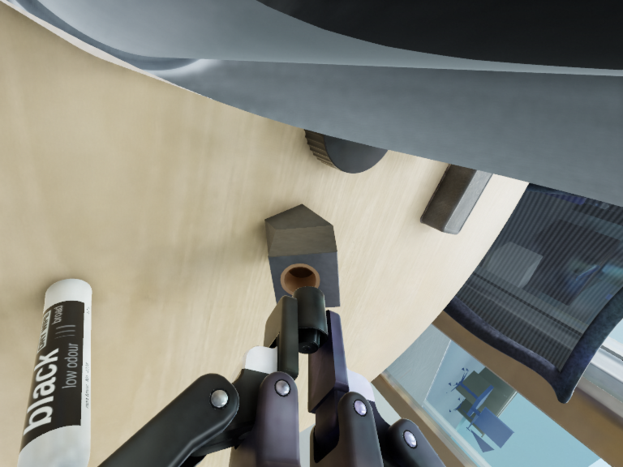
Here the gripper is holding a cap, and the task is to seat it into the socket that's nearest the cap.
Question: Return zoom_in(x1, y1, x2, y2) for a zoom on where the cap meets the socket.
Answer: zoom_in(230, 210, 410, 390)
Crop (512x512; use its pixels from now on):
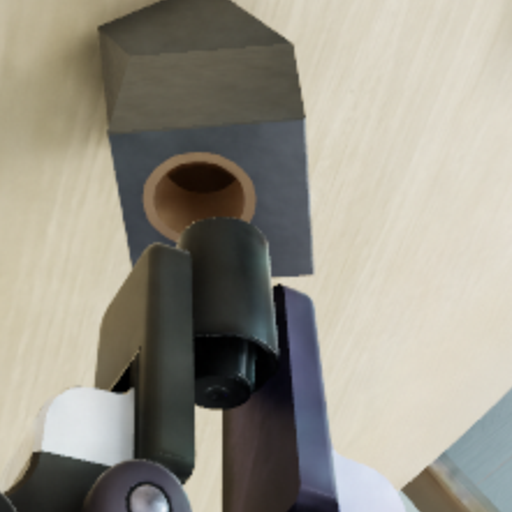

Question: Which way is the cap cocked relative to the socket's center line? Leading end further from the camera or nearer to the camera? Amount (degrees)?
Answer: Nearer, 13 degrees

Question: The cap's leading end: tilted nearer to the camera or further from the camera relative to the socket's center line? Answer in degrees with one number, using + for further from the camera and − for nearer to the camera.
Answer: -13

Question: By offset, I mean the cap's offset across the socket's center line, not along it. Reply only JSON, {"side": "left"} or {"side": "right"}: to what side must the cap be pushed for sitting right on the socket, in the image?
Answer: {"side": "left"}

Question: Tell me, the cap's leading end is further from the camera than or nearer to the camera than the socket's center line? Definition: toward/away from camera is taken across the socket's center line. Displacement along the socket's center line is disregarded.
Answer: Nearer

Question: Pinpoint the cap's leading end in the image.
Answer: (222, 245)

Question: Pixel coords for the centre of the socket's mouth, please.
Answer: (199, 200)

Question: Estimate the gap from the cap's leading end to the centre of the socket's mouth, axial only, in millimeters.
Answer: 21 mm

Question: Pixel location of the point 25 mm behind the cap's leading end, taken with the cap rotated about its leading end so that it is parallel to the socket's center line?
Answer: (220, 355)

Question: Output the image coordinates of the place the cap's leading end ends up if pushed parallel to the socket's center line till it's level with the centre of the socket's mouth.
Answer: (224, 179)
